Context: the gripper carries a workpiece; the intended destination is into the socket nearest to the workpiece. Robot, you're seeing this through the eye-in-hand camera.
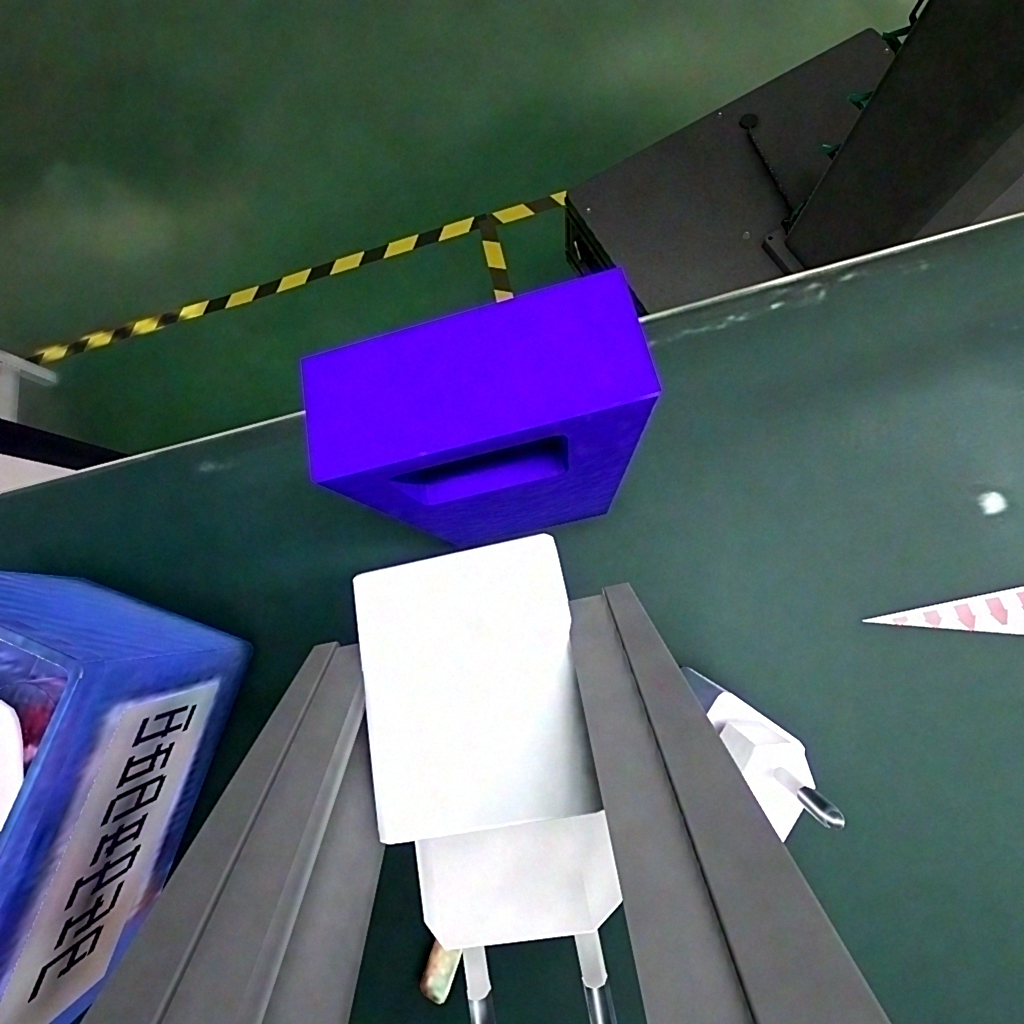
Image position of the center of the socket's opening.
(486, 475)
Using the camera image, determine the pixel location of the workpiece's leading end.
(464, 560)
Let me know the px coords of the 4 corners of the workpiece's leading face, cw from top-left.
(346, 576), (550, 530), (556, 548), (403, 581)
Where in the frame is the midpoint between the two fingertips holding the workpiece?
(481, 660)
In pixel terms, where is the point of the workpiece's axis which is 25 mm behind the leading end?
(486, 689)
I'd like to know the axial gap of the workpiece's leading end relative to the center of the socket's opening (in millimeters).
19
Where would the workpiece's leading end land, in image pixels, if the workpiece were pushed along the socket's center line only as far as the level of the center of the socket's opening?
(449, 475)
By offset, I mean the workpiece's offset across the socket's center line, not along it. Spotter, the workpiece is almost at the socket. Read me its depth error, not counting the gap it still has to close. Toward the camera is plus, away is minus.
+4 mm
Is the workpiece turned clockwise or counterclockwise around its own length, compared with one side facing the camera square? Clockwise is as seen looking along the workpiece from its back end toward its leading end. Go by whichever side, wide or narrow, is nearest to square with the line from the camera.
counterclockwise
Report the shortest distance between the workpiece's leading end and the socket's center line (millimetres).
9
